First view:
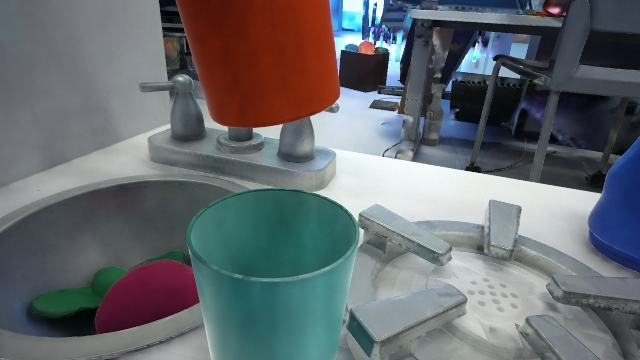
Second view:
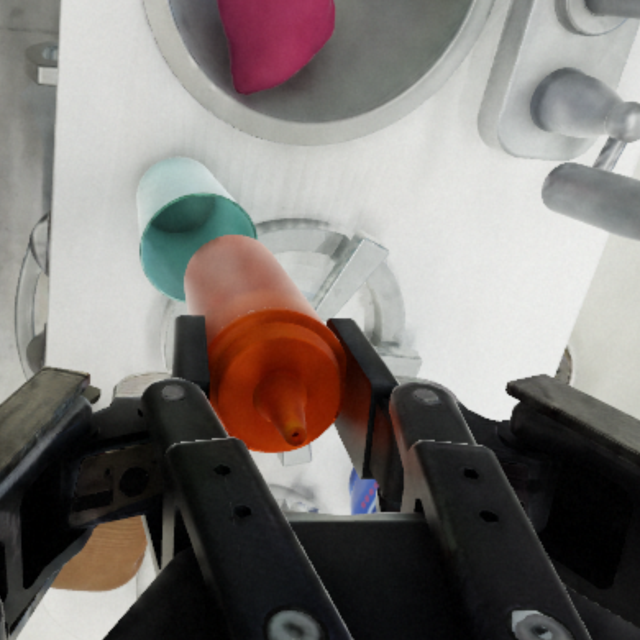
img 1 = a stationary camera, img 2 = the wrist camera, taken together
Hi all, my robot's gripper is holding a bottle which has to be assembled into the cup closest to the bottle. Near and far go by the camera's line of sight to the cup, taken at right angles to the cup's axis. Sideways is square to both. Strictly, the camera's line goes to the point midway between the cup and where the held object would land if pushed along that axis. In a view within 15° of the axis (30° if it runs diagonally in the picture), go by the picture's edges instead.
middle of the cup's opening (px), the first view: [275, 224]
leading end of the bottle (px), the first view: [276, 105]
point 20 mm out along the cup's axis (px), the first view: [275, 158]
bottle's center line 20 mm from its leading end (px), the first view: [259, 23]
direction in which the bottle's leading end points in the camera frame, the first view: [0.14, 0.87, 0.47]
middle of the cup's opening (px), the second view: [199, 250]
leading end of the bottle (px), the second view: [232, 281]
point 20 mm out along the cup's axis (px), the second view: [208, 272]
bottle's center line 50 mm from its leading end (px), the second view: [252, 331]
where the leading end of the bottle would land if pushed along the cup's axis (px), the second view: [215, 245]
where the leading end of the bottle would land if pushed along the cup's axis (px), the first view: [276, 213]
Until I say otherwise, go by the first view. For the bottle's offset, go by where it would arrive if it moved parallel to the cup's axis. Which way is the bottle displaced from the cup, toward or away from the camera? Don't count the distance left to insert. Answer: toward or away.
away
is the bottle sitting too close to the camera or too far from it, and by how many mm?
too far from the camera, 6 mm
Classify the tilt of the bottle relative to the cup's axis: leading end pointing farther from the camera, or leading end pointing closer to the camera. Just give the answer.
farther
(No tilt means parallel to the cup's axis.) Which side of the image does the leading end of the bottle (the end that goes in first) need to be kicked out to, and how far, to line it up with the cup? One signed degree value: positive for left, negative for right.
11°
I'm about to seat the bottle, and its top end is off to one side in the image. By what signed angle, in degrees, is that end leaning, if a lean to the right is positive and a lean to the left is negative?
-11°
